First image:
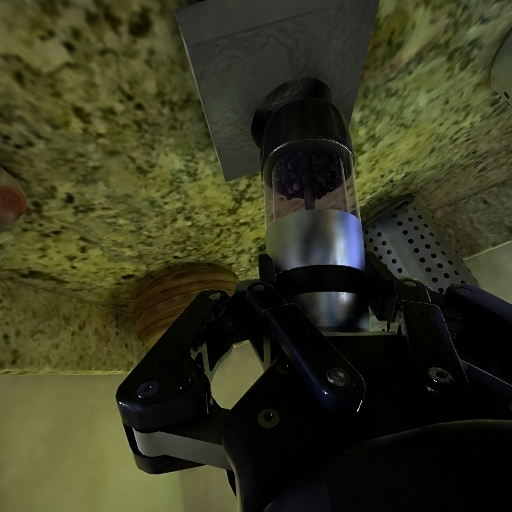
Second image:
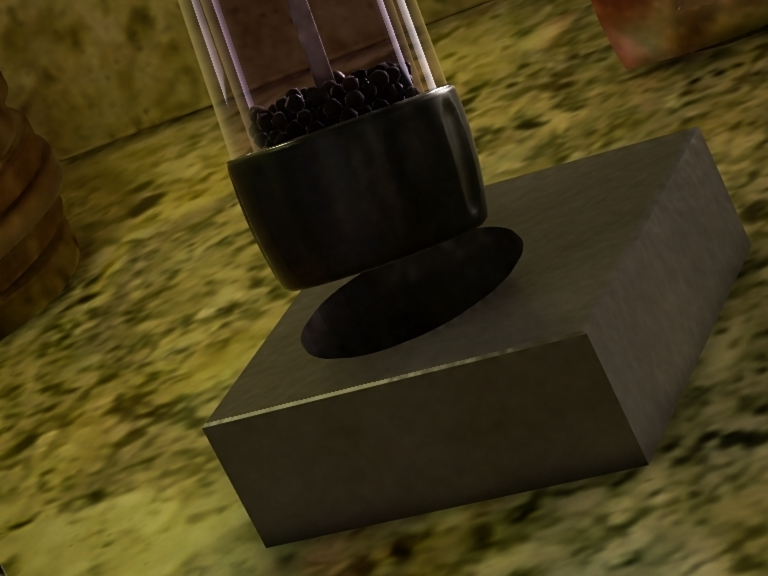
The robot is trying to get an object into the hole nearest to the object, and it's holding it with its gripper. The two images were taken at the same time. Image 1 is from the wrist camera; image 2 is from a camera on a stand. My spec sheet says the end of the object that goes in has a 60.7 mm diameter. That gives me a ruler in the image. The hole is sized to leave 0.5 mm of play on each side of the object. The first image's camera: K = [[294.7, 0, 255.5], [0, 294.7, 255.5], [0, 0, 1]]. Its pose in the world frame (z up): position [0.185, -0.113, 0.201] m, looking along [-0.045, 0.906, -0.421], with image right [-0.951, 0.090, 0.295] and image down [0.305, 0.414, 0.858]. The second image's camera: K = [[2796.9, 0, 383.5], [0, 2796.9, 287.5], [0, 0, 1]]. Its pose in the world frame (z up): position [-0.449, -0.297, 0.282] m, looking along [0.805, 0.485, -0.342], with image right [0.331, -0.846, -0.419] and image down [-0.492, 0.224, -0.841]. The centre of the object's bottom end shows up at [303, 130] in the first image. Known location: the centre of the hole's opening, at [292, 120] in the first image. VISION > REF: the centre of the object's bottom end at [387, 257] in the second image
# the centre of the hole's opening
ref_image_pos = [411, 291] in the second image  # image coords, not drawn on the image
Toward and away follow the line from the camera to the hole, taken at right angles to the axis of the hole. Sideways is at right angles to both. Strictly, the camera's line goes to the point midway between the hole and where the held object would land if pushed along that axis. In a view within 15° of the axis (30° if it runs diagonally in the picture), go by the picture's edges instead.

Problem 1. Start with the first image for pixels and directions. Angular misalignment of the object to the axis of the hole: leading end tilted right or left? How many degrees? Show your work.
Leading end at [303, 130]
50 mm back along its center line: [308, 190]
If it were straight, that would be at [332, 184]
The difference has a component of 23.6 px left
At about 1.67 px/mm, that's 23.6 / 1.67 = 14.1 mm
Its rear end leans asin(14.1 / 50) = 16° that way, so its leading end points right
Final answer: right, 16 degrees
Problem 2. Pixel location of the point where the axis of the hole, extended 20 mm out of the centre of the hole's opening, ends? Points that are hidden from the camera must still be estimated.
[302, 140]
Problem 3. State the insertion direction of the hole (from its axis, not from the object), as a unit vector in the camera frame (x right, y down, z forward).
[-0.29, -0.86, 0.42]
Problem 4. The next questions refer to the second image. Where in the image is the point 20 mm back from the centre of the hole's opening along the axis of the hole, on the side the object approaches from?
[377, 224]
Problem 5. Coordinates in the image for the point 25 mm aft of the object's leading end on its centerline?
[353, 163]
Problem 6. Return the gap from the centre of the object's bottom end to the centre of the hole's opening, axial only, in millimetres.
12.0 mm
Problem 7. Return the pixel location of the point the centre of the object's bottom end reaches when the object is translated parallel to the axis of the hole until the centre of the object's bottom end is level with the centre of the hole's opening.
[407, 298]
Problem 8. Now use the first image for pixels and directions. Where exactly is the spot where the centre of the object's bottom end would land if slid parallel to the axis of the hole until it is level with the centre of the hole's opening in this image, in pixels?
[297, 119]
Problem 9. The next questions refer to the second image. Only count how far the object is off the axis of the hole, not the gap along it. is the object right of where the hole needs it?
no
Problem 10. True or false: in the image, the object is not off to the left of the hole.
False
